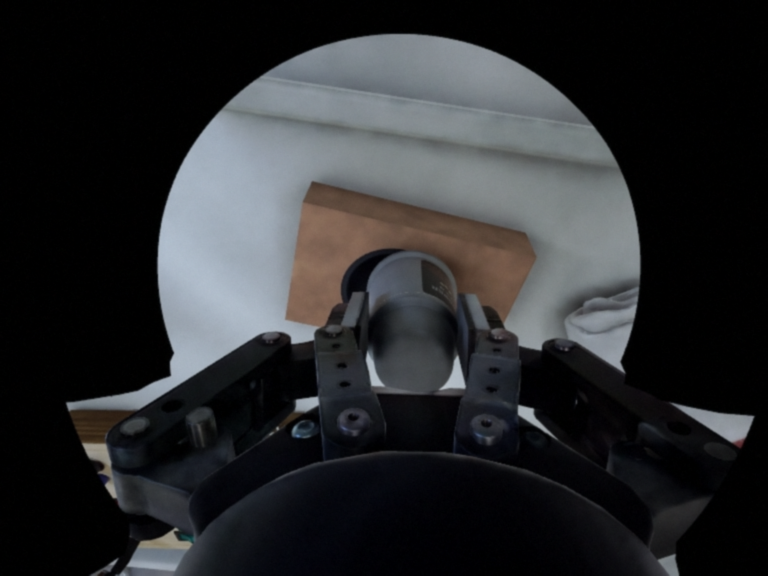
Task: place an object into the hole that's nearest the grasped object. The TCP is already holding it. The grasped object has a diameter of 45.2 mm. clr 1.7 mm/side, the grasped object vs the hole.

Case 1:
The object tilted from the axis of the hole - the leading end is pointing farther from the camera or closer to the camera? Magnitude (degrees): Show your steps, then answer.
Leading end at (411, 292)
50 mm back along its center line: (412, 338)
If it were straight, that would be at (411, 361)
The difference has a component of 20.3 px closer to the camera
At about 1.81 px/mm, that's 20.3 / 1.81 = 11.2 mm
Its tail end leans asin(11.2 / 50) = 13° that way, so its leading end points farther from the camera
Final answer: 13 degrees farther
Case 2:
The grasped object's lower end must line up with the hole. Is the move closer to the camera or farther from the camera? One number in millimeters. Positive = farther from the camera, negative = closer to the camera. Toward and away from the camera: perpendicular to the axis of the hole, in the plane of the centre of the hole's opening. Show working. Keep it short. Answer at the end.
Leading end at (411, 292), hole at (392, 293)
Gap along the axis ≈ 6.1 mm
Pushed straight in, it lands at (411, 285)
Its miss has a component of 8.6 px closer to the camera
Scale that way ≈ 1.58 px/mm
Offset = 8.6 / 1.58 = 5.4 mm
Final answer: +5.4
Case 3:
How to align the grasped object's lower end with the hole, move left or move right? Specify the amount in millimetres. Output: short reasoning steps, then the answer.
Leading end at (411, 292), hole at (392, 293)
Gap along the axis ≈ 6.1 mm
Pushed straight in, it lands at (411, 285)
Its miss has a component of 18.7 px right
Scale that way ≈ 1.92 px/mm
Offset = 18.7 / 1.92 = 9.7 mm
Final answer: 9.7 mm left
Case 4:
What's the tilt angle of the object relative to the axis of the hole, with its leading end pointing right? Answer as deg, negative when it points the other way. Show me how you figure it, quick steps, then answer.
Leading end at (411, 292)
50 mm back along its center line: (412, 338)
If it were straight, that would be at (411, 361)
The difference has a component of 0.1 px left
At about 2.43 px/mm, that's 0.1 / 2.43 = 0.0 mm
Its tail end leans asin(0.0 / 50) = 0° that way
Final answer: 0
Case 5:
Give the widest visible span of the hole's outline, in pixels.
92
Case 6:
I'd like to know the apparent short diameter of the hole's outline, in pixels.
75
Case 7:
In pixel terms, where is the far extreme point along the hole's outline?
(392, 329)
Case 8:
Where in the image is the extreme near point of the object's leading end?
(412, 249)
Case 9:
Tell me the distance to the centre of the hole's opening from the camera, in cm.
24.2 cm
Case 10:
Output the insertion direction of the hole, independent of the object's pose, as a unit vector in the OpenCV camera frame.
[0.04, -0.57, 0.82]
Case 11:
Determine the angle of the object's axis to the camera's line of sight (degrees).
22
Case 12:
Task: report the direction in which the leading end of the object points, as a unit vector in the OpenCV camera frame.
[0.04, -0.37, 0.93]
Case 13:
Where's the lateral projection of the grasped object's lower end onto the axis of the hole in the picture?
(392, 300)
